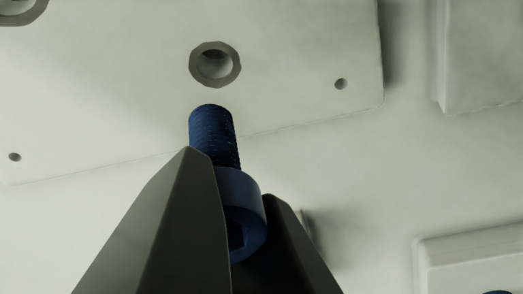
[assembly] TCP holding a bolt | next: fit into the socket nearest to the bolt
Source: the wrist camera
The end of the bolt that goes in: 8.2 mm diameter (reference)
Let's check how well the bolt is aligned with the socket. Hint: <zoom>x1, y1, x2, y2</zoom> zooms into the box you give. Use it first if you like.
<zoom>90, 0, 360, 270</zoom>
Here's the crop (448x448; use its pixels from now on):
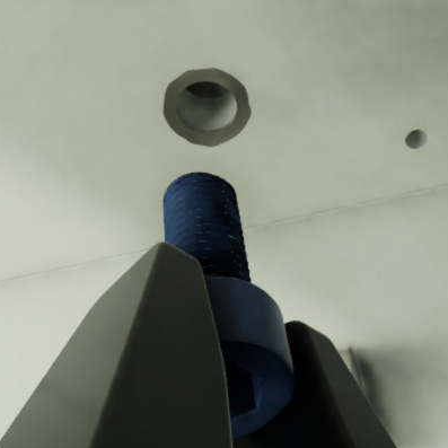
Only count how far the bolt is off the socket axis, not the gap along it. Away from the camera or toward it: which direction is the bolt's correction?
Away from the camera.
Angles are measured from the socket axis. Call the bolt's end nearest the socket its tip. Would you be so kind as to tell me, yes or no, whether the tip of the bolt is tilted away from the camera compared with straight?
Yes
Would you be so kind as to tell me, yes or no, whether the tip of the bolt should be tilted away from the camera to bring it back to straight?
No
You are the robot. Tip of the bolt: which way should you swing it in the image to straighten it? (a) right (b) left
a
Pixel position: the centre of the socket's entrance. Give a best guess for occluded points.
(206, 108)
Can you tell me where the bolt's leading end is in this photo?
(199, 200)
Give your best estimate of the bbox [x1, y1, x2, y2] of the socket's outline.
[175, 81, 237, 133]
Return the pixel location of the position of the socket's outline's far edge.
(205, 133)
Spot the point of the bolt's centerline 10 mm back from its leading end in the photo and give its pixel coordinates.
(205, 256)
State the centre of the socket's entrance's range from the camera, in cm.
11.8 cm
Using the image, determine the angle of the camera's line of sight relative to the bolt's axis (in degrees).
35
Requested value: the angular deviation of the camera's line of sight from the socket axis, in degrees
32
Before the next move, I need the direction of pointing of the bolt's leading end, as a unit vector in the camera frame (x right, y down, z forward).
[-0.14, -0.62, 0.77]
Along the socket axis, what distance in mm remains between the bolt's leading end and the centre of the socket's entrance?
29.7 mm
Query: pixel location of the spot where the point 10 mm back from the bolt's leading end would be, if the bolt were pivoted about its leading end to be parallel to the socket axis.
(196, 261)
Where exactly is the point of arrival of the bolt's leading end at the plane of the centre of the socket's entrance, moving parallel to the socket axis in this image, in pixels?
(206, 66)
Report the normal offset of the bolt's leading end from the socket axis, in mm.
6.7
